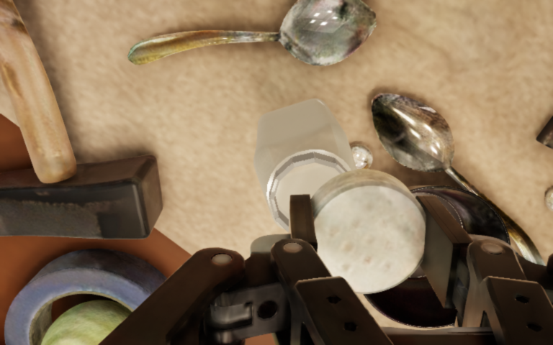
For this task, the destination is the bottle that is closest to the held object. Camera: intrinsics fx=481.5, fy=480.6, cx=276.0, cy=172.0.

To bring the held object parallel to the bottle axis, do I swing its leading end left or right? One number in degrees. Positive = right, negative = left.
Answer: 1

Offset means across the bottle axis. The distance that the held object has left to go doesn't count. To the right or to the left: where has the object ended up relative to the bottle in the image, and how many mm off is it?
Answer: To the right, 14.6 mm

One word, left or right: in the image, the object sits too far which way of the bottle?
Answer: right
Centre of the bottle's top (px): (313, 200)
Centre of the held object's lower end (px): (360, 222)
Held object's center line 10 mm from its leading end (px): (365, 233)
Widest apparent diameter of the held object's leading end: 115 px
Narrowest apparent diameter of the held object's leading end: 102 px
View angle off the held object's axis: 25°
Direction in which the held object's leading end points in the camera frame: [-0.01, -0.30, 0.95]
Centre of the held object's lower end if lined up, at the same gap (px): (317, 223)
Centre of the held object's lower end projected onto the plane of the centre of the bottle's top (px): (350, 199)
